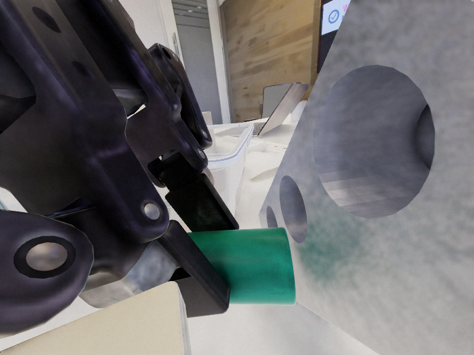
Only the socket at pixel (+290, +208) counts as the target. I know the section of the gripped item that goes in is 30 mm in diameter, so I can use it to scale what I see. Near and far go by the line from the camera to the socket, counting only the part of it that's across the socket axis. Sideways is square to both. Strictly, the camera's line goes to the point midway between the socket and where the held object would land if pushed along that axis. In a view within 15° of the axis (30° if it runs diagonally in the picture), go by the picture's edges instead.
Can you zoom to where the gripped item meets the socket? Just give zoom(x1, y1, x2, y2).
zoom(150, 105, 400, 355)
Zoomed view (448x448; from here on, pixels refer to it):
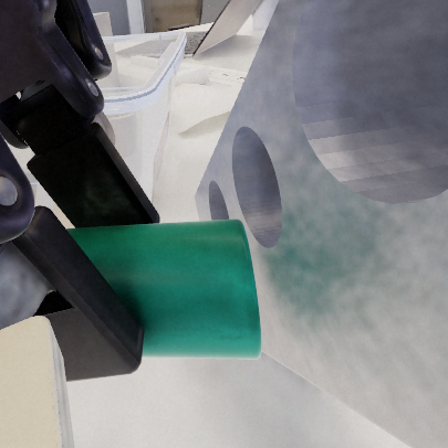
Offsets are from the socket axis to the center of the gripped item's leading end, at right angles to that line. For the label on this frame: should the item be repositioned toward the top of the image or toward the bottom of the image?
Top
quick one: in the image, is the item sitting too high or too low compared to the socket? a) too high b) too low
b
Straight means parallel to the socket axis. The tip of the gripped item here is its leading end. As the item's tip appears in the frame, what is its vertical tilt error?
Tip tilted down
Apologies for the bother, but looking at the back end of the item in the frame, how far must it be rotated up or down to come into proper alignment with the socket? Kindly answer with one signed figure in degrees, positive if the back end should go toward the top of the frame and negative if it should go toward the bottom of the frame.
-6°
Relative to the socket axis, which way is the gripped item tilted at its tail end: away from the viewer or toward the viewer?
away
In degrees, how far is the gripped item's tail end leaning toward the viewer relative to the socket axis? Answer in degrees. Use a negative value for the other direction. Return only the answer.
-11
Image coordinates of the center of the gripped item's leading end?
(250, 282)
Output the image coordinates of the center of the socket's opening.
(252, 185)
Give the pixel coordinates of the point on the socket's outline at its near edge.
(274, 171)
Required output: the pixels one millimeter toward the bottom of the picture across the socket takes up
3.8
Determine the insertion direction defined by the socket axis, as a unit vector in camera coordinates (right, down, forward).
[0.99, -0.14, 0.07]
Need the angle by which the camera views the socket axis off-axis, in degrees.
71
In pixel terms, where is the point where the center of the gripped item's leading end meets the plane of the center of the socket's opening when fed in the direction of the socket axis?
(276, 278)
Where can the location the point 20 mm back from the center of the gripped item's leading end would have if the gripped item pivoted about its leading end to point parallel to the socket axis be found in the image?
(167, 297)
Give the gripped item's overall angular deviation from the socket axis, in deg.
13
